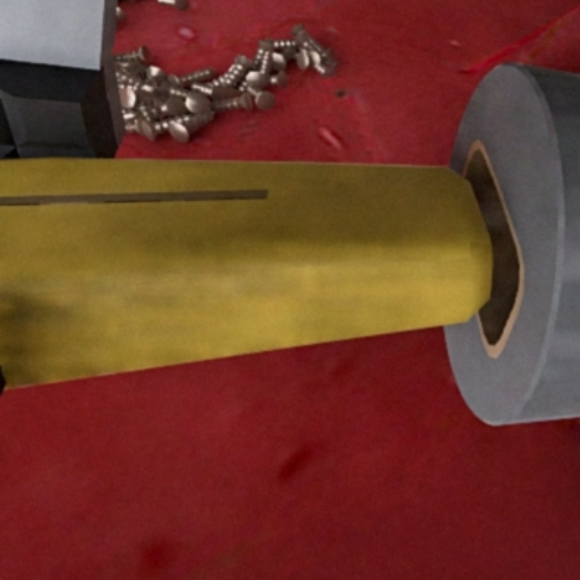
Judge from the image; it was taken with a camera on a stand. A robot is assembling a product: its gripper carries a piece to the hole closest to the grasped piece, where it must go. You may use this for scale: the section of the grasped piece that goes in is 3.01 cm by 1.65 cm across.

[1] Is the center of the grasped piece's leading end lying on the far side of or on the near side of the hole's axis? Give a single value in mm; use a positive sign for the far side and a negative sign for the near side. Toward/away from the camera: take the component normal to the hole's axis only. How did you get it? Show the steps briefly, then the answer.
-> Leading end at (478, 237), hole at (483, 240)
Gap along the axis ≈ 1.7 mm
Pushed straight in, it lands at (489, 238)
Its miss has a component of 5.2 px to the near side
Scale that way ≈ 2.12 px/mm
Offset = 5.2 / 2.12 = 2.5 mm
So: -2.5

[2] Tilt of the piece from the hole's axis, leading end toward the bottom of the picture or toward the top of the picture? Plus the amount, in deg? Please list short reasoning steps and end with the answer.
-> Leading end at (478, 237)
50 mm back along its center line: (76, 260)
If it were straight, that would be at (50, 220)
The difference has a component of 41.3 px toward the bottom of the picture
At about 8.49 px/mm, that's 41.3 / 8.49 = 4.9 mm
Its tail end leans asin(4.9 / 50) = 6° that way, so its leading end points toward the top of the picture
So: up, 6°

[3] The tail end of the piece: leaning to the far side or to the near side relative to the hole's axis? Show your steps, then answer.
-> If it were straight, the piece would be seen about 72° from end-on
It's seen about 81° from end-on
Its tail end leans 81 - 72 = 9° to the far side, so its leading end points to the near side
So: far side

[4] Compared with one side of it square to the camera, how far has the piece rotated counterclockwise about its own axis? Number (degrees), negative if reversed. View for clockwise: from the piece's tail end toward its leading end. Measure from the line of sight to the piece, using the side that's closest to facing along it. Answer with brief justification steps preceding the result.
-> Across its leading end, its midline runs from (476, 270) to (479, 202)
Square to the camera, that would run from (480, 277) to (476, 198)
So it's rolled about 32° clockwise
So: -32

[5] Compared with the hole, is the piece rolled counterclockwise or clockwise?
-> counterclockwise
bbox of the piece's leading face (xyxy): [465, 175, 494, 308]
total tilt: 10°
